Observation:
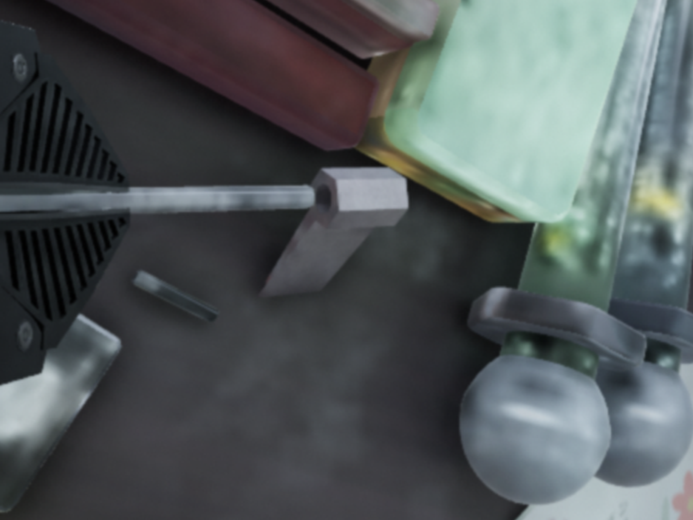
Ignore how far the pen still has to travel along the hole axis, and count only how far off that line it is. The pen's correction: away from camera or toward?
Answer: Away from the camera.
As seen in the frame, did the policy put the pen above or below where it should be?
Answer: Above
